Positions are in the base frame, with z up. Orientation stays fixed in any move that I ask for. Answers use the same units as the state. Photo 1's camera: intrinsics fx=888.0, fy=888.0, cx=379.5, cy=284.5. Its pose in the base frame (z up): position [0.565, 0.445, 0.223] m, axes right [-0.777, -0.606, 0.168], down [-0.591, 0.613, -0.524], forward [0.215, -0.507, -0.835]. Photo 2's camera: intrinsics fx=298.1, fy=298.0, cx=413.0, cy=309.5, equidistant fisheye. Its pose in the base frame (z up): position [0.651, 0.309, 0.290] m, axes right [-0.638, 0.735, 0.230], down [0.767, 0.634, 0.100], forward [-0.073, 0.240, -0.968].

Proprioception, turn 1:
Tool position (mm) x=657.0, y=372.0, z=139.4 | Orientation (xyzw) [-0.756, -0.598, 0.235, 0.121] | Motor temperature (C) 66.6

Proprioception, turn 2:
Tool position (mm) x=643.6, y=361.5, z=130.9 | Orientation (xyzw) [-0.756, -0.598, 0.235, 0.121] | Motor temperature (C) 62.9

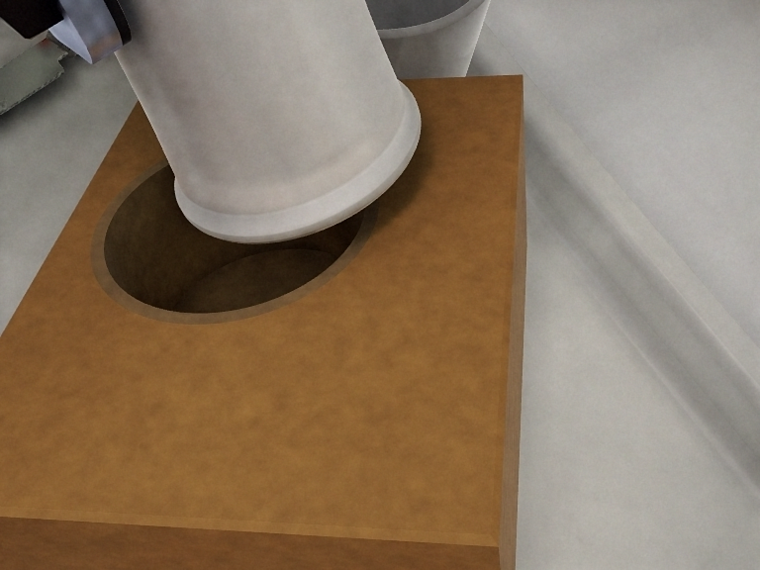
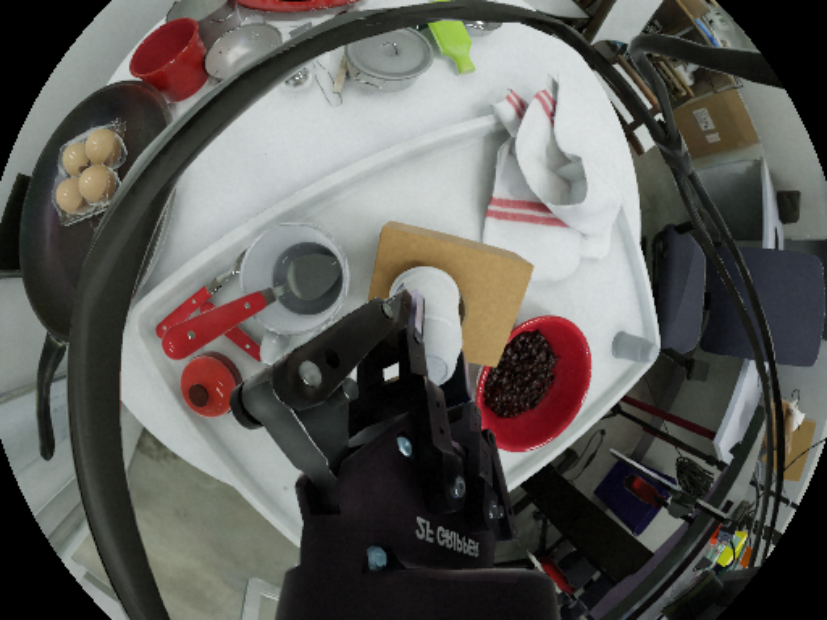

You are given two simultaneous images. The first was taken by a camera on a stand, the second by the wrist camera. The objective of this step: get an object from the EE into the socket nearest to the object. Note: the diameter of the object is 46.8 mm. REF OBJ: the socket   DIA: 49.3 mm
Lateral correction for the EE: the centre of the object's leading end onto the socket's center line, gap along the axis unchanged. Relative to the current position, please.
x=6.4, y=12.9, z=-2.6

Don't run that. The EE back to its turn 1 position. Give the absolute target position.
x=657.0, y=372.0, z=139.4
